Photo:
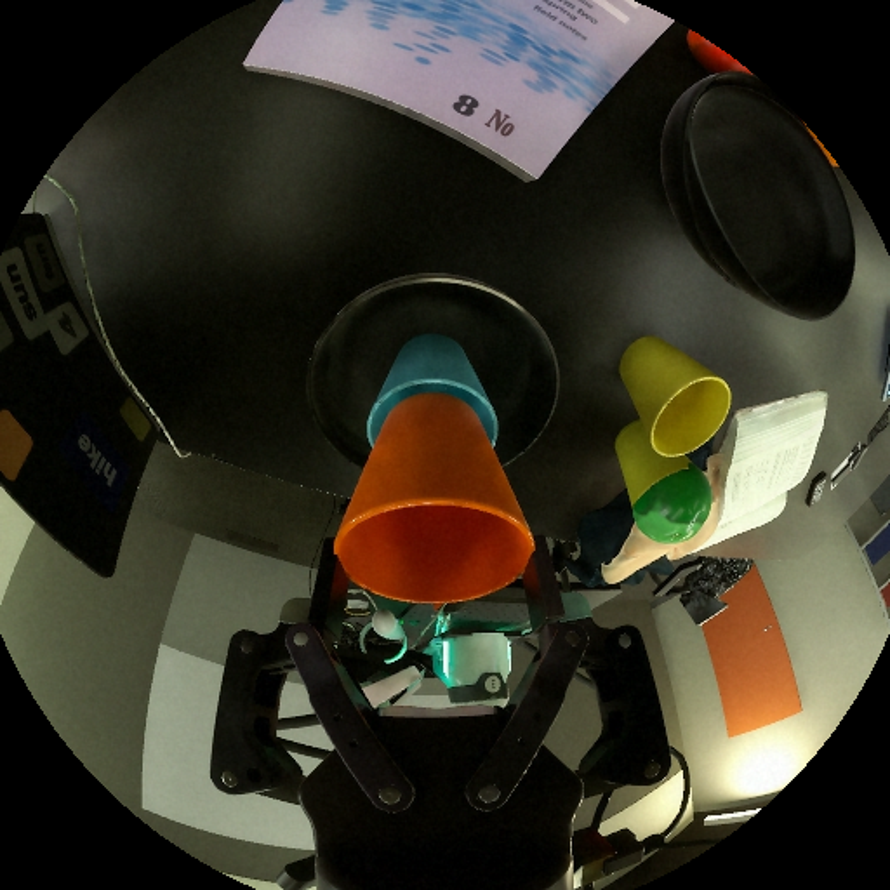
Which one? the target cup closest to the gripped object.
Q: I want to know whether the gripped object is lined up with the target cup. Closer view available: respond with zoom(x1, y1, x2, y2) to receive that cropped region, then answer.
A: zoom(210, 290, 570, 650)
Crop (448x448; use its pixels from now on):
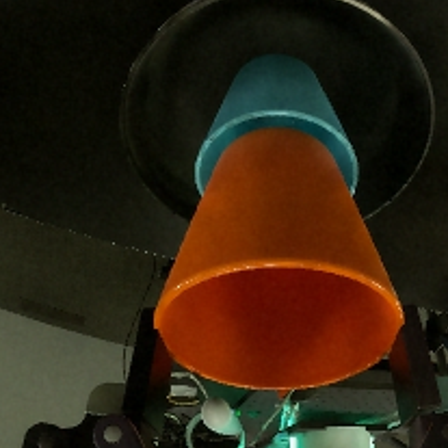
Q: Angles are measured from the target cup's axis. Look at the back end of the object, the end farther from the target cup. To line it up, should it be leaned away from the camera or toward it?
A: Away
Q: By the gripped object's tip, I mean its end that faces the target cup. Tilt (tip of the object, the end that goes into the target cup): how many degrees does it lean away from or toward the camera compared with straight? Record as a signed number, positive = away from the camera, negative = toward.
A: 4°
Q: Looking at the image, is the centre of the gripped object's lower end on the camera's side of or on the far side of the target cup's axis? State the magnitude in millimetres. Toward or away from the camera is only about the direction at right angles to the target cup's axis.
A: camera's side, 7.6 mm
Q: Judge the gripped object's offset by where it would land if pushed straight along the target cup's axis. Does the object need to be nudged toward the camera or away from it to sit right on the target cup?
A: Away from it
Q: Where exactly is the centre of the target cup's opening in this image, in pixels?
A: [276, 180]
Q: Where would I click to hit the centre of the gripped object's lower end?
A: [276, 177]
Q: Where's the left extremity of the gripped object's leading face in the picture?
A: [216, 178]
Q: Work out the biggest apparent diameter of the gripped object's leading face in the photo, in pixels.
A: 120 px
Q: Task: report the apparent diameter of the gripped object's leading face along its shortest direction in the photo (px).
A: 95 px
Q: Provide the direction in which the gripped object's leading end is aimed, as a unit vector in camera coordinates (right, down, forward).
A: [-0.04, -0.64, 0.77]
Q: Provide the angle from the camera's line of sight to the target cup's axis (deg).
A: 42 deg
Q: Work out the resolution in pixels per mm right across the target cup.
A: 2.1
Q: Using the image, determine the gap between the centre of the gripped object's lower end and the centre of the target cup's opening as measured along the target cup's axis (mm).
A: 6.1 mm
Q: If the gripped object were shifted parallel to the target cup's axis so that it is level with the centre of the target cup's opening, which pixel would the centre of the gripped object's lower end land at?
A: [276, 168]
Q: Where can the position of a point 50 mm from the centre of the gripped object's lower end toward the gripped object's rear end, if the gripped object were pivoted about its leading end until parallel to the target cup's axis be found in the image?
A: [277, 267]
